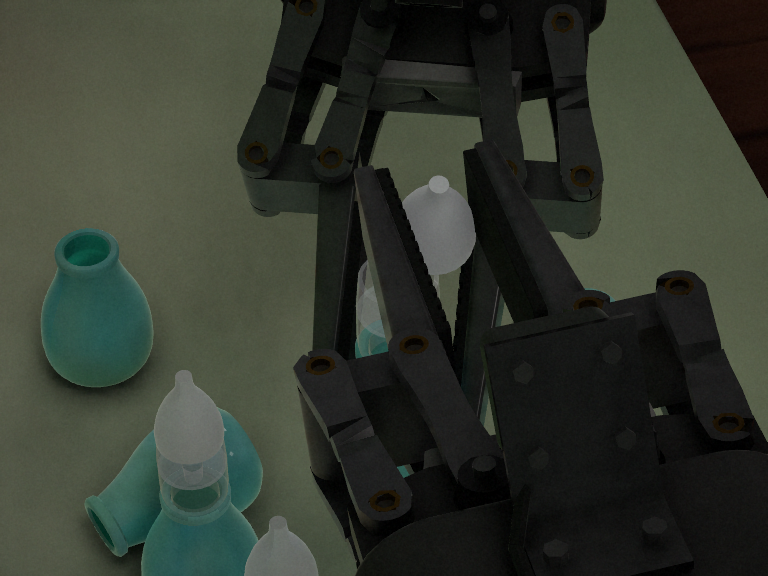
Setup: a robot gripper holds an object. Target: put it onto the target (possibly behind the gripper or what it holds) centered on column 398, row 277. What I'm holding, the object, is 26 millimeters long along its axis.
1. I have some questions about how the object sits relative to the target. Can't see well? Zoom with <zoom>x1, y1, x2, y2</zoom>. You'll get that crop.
<zoom>270, 130, 520, 380</zoom>
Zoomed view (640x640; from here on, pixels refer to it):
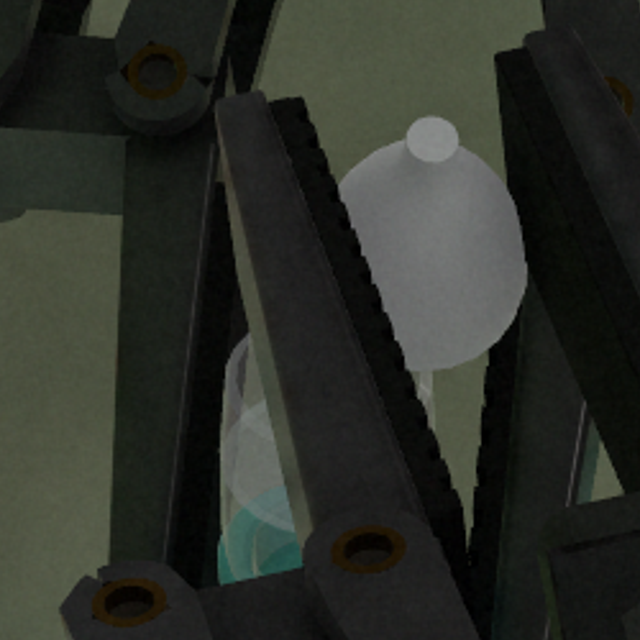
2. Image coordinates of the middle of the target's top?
(328, 376)
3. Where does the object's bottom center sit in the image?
(417, 277)
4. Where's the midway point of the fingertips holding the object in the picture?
(411, 173)
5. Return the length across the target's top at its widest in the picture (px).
208 px
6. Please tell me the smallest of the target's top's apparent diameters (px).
146 px
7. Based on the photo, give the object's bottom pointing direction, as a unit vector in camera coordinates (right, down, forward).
[-0.03, 0.45, 0.89]
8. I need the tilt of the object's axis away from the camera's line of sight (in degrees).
28 deg
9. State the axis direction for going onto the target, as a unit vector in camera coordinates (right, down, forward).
[0.01, 0.71, 0.71]
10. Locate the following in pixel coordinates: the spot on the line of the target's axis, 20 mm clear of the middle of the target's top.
(327, 218)
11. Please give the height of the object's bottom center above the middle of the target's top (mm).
9.5 mm
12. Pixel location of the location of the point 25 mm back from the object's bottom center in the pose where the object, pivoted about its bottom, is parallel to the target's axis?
(419, 73)
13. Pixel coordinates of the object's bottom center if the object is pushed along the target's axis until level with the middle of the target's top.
(417, 350)
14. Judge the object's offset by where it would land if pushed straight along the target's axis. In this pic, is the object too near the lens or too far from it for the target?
Too far
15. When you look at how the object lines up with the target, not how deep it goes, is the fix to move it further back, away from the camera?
No
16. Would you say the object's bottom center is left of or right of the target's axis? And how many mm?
right, 8.2 mm
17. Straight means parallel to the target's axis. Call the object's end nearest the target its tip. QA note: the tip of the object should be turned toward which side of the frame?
Right
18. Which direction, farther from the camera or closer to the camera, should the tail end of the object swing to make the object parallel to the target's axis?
farther
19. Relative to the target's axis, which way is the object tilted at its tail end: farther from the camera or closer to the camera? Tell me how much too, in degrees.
closer, 18 deg
